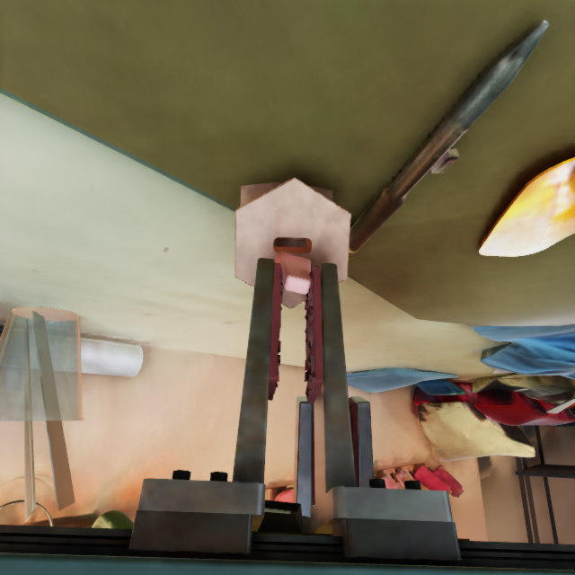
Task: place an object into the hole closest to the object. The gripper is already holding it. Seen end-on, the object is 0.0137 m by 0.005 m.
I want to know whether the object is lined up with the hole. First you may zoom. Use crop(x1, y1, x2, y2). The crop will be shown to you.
crop(250, 210, 350, 310)
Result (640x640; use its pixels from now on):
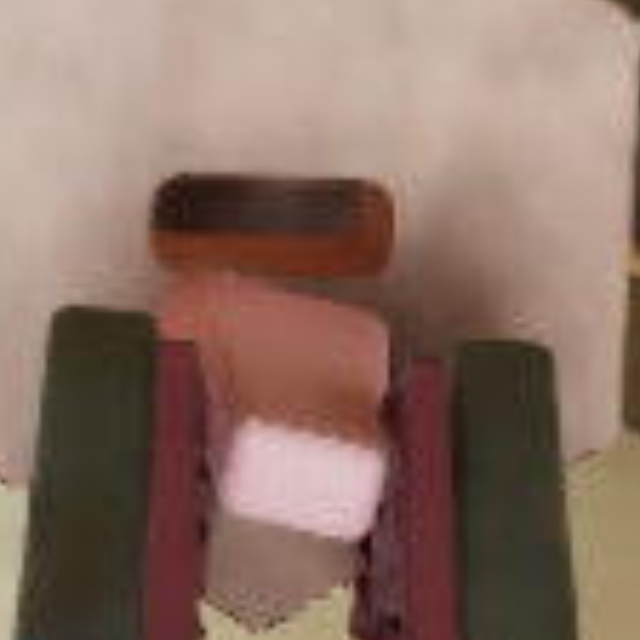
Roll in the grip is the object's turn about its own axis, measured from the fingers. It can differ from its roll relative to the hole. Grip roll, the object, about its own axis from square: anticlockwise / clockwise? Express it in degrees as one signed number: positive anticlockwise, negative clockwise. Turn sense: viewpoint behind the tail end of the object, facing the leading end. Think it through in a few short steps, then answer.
Across its leading end, its midline runs from x=161, y=297 to x=381, y=352
Square in the fingers, that would run from x=158, y=315 to x=384, y=334
So it's rolled about 9° clockwise
=> -9
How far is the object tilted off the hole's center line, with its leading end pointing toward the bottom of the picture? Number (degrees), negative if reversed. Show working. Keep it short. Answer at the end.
Leading end at x=271, y=325
30 mm back along its center line: x=298, y=464
If it were straight, that would be at x=314, y=418
The difference has a component of 46.2 px toward the bottom of the picture
At about 19.81 px/mm, that's 46.2 / 19.81 = 2.3 mm
Its tail end leans asin(2.3 / 30) = 4° that way, so its leading end points toward the top of the picture
=> -4
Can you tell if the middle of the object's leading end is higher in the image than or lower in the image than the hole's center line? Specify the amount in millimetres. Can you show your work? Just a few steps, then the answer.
Leading end at x=271, y=325, hole at x=272, y=226
Gap along the axis ≈ 2.2 mm
Pushed straight in, it lands at x=269, y=319
Its miss has a component of 93.2 px toward the bottom of the picture
Scale that way ≈ 16.45 px/mm
Offset = 93.2 / 16.45 = 5.7 mm
=> lower, 5.7 mm
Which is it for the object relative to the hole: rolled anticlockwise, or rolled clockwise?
clockwise
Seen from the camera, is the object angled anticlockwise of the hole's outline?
No
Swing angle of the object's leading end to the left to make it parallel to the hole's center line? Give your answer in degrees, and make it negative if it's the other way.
1
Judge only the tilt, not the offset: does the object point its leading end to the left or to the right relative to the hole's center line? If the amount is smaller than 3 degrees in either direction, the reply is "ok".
ok
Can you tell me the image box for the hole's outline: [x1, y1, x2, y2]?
[150, 173, 394, 278]
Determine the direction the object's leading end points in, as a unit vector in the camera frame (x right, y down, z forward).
[-0.03, -0.29, 0.96]
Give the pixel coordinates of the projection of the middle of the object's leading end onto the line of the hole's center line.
x=275, y=230
